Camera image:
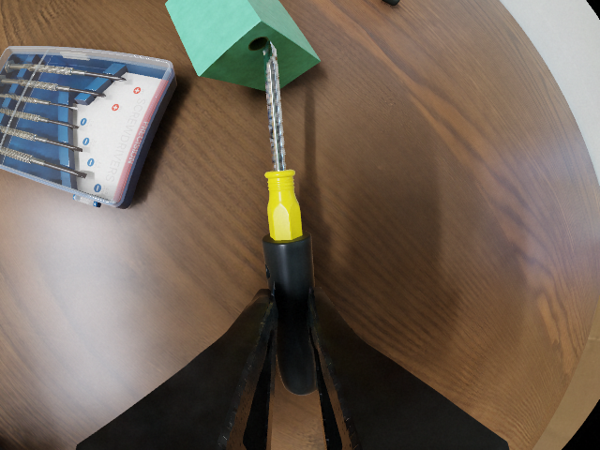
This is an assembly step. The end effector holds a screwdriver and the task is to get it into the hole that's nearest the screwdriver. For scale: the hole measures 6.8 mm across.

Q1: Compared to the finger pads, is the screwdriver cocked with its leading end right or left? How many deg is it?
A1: Left, 3°

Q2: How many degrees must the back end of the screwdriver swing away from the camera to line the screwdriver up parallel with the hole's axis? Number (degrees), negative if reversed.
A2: -6

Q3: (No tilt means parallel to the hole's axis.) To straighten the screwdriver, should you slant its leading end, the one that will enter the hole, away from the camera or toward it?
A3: away

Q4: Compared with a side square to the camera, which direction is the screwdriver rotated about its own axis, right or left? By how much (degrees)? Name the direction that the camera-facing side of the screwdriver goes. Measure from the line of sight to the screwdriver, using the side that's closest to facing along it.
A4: Hard to tell from this view: somewhere between 40° left and 7° left. A closer look or another angle would help.
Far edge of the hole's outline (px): (261, 47)
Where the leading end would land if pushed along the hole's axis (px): (268, 39)
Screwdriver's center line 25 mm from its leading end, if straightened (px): (301, 95)
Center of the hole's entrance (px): (258, 43)

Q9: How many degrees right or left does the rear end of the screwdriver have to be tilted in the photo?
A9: 23° right.

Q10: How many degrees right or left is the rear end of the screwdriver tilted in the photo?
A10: 23° left.

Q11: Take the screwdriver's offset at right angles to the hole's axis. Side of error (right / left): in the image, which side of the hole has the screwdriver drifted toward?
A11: Right

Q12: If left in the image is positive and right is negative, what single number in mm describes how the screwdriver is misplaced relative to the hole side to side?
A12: -3.7 mm
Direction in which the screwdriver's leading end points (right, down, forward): [-0.09, -0.97, -0.24]
